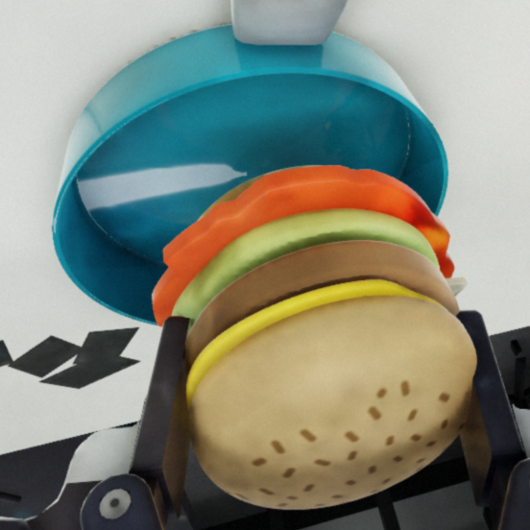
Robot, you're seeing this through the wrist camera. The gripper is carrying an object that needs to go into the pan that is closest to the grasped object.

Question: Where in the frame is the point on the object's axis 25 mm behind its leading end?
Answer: (312, 313)
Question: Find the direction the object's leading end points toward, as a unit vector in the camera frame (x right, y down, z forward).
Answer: [-0.26, -0.63, 0.73]
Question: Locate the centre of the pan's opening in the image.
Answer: (265, 225)
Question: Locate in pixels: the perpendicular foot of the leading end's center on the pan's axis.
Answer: (270, 249)
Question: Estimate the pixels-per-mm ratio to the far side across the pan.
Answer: 2.1
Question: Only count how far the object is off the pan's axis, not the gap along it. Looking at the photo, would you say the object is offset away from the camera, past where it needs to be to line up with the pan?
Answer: No
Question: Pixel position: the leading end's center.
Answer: (291, 240)
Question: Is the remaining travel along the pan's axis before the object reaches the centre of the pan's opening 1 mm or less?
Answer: No
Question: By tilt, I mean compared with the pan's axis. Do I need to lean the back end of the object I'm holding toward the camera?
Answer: No.
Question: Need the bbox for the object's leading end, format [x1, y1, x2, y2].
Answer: [185, 162, 389, 305]
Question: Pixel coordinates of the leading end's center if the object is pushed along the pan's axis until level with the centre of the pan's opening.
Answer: (285, 217)
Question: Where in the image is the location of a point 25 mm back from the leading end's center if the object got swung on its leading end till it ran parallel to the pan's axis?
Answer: (311, 318)
